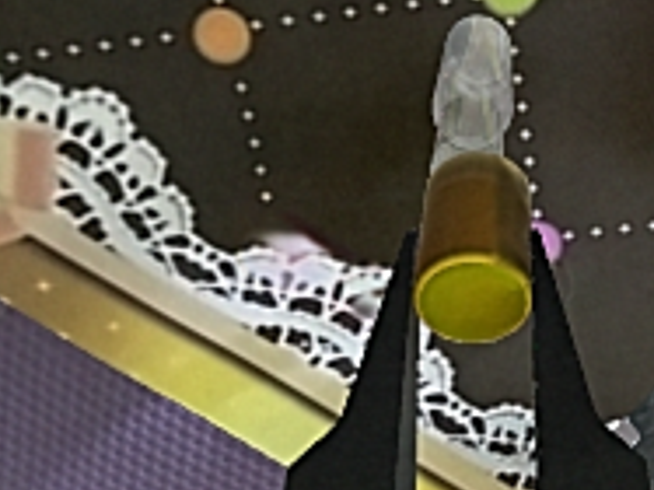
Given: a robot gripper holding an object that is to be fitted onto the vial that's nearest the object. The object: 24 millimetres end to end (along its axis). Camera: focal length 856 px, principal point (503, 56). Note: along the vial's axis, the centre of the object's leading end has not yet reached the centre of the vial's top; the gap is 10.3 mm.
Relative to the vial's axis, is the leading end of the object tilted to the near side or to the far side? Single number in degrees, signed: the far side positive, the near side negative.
-12
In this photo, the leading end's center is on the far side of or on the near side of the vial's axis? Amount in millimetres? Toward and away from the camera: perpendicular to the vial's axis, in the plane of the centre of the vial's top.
0.5 mm to the near side
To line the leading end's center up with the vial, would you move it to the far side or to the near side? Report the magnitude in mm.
0.5 mm to the far side
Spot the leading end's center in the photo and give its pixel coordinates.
(478, 194)
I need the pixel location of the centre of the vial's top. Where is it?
(467, 169)
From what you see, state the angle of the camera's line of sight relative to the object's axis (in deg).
38
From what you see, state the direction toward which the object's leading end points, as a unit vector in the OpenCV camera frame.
[0.00, -0.49, 0.87]
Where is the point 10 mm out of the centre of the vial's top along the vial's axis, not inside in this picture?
(465, 195)
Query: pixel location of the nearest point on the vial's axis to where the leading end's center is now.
(465, 196)
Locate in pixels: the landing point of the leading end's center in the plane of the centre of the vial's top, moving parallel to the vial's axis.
(479, 167)
